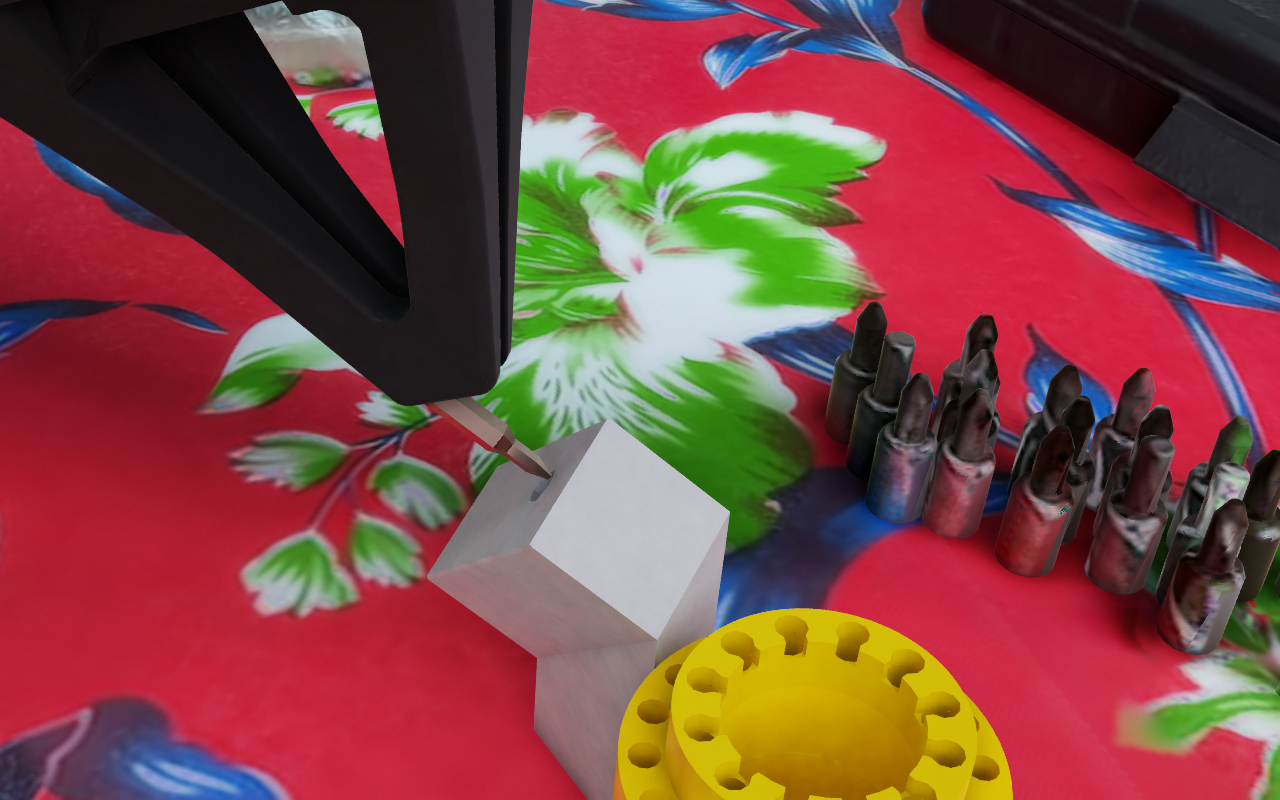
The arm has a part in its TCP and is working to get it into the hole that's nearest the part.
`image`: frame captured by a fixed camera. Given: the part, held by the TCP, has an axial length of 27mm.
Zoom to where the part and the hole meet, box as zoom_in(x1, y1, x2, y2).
zoom_in(410, 320, 630, 540)
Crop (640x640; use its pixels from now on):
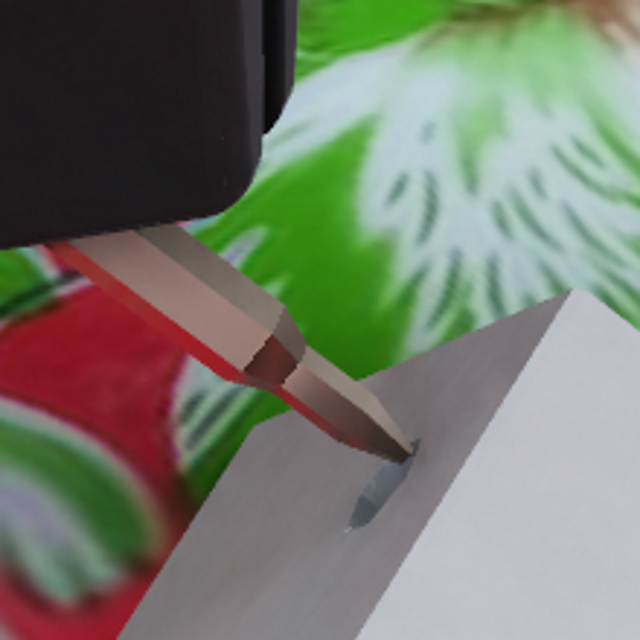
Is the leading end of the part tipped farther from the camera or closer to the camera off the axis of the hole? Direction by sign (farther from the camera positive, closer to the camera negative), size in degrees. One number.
-1
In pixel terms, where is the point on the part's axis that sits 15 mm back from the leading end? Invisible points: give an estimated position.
x=152, y=266
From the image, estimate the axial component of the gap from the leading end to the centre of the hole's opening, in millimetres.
0.9 mm
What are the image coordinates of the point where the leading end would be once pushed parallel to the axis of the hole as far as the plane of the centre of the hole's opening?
x=422, y=468
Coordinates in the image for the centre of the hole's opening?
x=383, y=485
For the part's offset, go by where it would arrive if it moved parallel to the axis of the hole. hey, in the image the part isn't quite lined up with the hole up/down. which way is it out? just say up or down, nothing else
up
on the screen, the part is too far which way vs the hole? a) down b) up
b
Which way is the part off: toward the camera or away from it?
Toward the camera, 4.1 mm.
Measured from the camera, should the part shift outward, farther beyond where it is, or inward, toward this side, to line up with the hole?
Outward
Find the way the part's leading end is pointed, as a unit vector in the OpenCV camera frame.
[0.77, 0.60, 0.23]
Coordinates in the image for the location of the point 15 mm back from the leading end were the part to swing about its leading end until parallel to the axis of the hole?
x=154, y=266
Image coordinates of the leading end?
x=406, y=456
